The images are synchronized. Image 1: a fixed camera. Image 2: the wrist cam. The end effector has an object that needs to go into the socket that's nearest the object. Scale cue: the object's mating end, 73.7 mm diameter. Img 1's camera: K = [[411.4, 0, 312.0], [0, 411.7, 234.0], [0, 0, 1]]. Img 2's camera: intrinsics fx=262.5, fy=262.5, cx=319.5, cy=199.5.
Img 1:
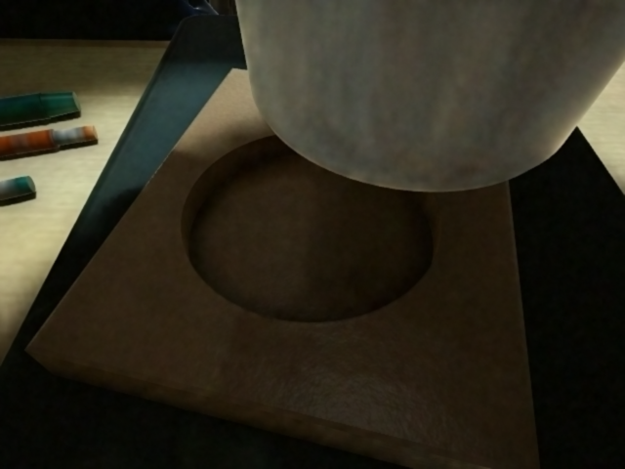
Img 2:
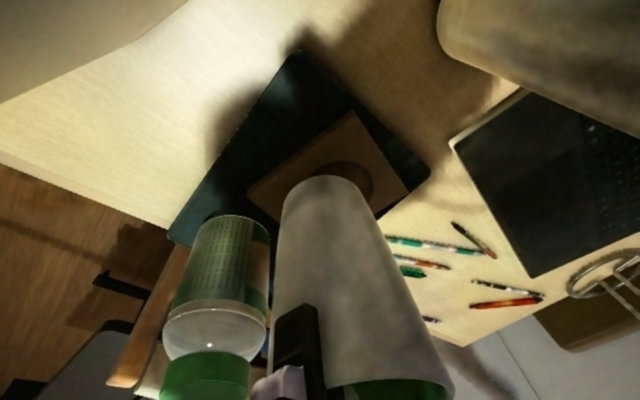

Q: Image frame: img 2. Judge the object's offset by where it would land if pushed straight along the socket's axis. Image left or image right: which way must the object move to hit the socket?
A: Image right
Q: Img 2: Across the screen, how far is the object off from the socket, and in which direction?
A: 17.3 mm to the left
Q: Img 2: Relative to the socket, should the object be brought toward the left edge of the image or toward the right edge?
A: It should be brought toward the right edge.
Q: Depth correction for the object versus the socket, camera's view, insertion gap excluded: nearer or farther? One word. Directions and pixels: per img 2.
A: farther
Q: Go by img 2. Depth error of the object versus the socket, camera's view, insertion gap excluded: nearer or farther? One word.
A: nearer
